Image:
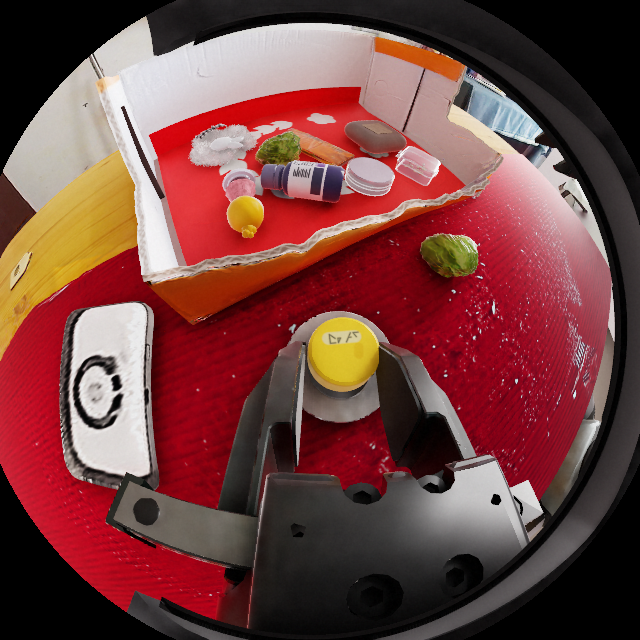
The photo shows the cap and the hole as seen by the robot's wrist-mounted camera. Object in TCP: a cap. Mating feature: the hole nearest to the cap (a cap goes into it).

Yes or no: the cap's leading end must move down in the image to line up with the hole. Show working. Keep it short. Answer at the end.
Leading end at [341, 358], hole at [341, 364]
Gap along the axis ≈ 3.1 mm
Pushed straight in, it lands at [340, 359]
Its miss has a component of 5.5 px up in the image
Scale that way ≈ 2.1 px/mm
Offset = 5.5 / 2.1 = 2.6 mm
Answer: yes

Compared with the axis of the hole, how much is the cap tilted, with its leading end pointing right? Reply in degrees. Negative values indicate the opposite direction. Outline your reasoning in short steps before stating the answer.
Leading end at [341, 358]
10 mm back along its center line: [344, 350]
If it were straight, that would be at [345, 353]
The difference has a component of 1.2 px left
At about 2.35 px/mm, that's 1.2 / 2.35 = 0.5 mm
Its tail end leans asin(0.5 / 10) = 3° that way, so its leading end points right
Answer: +3

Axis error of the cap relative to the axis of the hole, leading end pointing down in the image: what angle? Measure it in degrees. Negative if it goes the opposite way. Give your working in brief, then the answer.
Leading end at [341, 358]
10 mm back along its center line: [344, 350]
If it were straight, that would be at [345, 353]
The difference has a component of 2.7 px up in the image
At about 2.34 px/mm, that's 2.7 / 2.34 = 1.2 mm
Its tail end leans asin(1.2 / 10) = 7° that way, so its leading end points down in the image
Answer: +7

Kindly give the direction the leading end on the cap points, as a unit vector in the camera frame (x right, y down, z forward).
[-0.04, 0.45, 0.89]

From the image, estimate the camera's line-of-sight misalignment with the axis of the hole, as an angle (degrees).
14 degrees

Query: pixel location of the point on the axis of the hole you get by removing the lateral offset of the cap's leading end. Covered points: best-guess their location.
[342, 363]
